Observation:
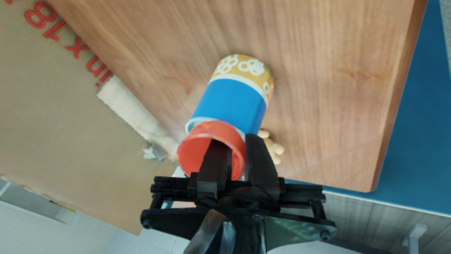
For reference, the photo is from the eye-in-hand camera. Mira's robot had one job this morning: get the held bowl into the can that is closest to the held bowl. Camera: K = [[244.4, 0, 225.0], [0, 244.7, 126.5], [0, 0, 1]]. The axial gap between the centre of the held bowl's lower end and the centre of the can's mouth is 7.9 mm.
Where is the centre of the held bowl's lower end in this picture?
(220, 134)
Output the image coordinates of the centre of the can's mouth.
(218, 141)
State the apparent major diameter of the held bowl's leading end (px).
37 px
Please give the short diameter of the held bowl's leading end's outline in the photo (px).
29 px
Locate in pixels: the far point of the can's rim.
(213, 153)
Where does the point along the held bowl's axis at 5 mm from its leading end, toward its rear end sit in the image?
(219, 138)
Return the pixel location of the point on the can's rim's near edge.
(224, 126)
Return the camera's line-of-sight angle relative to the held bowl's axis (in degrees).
40 deg
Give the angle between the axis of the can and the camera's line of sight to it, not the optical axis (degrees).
65 deg
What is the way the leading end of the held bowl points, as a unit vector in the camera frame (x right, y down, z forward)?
[0.22, -0.57, 0.79]
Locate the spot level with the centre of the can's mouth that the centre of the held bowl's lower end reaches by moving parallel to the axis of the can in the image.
(224, 126)
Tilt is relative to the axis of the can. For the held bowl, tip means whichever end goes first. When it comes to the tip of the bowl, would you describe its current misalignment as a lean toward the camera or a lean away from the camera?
Away
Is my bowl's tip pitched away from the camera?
Yes.
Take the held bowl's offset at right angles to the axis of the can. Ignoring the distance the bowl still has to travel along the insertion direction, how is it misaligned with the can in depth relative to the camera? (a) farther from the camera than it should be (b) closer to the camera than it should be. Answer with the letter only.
b
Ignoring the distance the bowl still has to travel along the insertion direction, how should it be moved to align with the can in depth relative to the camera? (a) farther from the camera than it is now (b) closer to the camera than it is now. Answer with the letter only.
a
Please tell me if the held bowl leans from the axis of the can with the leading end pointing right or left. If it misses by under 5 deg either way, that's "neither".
neither
